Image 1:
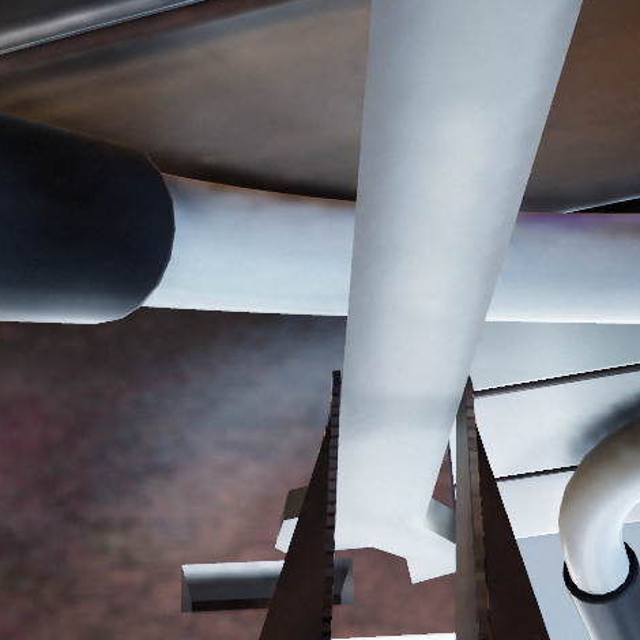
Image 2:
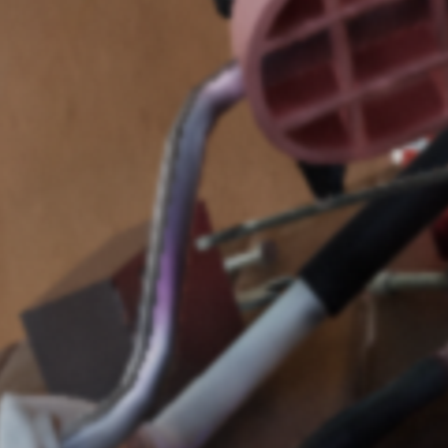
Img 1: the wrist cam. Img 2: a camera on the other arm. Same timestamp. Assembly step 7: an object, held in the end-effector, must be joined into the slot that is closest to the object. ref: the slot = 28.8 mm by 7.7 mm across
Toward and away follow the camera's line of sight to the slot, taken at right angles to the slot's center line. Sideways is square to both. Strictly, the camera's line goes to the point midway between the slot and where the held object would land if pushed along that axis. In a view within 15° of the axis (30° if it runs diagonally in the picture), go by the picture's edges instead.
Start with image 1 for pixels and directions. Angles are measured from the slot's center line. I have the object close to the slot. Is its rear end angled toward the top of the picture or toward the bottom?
Top
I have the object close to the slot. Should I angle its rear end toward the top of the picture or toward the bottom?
Bottom
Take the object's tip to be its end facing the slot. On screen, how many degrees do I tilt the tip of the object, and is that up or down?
3°, up
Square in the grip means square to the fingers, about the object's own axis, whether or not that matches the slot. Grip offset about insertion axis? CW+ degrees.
+6°
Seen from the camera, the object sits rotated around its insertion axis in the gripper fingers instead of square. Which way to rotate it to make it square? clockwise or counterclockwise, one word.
counterclockwise
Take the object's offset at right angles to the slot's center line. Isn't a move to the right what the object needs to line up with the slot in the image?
No
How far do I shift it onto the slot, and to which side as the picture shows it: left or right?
14 mm to the left
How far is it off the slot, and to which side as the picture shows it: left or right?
14 mm to the right
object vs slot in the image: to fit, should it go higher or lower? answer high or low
high
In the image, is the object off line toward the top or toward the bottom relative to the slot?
Toward the bottom
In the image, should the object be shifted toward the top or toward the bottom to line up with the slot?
Toward the top
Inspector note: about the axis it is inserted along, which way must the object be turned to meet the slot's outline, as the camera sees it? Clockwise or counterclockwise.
counterclockwise
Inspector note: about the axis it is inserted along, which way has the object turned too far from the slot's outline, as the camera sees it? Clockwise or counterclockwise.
clockwise
